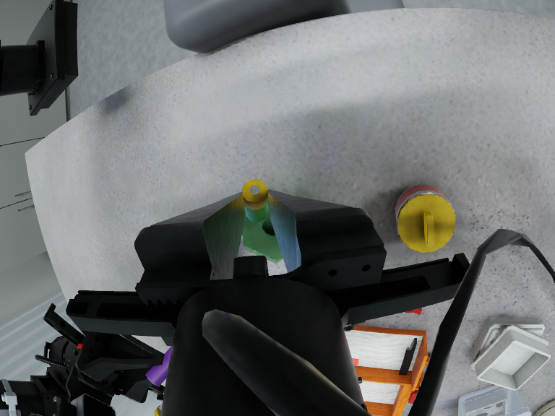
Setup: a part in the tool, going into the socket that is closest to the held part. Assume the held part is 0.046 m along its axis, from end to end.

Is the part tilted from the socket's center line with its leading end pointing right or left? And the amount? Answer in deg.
0 degrees
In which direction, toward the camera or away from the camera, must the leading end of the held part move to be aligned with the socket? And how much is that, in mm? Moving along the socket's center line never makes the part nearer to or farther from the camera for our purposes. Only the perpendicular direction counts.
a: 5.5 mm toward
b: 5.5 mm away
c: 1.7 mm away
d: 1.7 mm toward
a
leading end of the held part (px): (256, 212)
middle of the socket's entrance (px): (273, 223)
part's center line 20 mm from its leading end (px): (255, 203)
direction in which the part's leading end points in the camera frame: [-0.05, 0.32, 0.95]
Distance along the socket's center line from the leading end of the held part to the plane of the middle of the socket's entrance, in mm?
Hard to tell from nearly end-on: about 4 to 27 mm. A look from the side would help.
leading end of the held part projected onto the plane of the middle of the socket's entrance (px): (257, 217)
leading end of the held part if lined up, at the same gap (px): (274, 219)
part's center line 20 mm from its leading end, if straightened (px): (256, 203)
